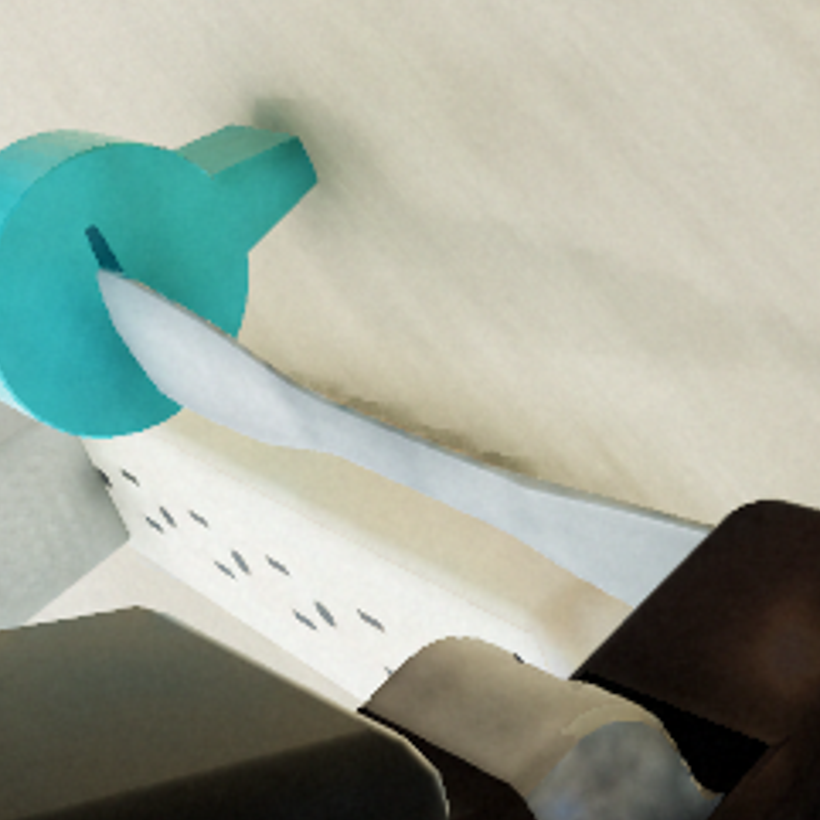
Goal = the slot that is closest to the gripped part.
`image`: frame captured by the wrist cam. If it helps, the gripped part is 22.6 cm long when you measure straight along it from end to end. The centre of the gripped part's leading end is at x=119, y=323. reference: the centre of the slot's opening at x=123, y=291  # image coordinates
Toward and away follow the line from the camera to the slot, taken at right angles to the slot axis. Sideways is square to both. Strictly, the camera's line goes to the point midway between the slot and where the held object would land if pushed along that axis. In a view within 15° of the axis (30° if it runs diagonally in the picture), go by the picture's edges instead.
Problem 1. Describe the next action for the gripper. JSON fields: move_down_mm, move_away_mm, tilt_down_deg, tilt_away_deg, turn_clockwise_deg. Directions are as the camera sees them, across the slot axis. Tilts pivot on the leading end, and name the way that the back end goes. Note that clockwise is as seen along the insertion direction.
{"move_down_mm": -4.6, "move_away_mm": 0.3, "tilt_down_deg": 0, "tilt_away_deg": 4, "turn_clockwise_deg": 0}
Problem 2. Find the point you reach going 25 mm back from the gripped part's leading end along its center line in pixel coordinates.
x=192, y=355
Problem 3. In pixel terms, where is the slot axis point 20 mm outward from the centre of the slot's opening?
x=188, y=315
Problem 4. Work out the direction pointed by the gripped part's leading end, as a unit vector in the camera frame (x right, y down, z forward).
[-0.51, -0.03, 0.86]
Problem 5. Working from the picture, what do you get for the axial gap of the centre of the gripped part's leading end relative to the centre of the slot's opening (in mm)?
3.0
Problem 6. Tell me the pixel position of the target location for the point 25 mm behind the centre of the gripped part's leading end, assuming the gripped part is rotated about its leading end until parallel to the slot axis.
x=202, y=357
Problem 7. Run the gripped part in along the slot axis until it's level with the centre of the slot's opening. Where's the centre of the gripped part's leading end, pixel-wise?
x=110, y=319
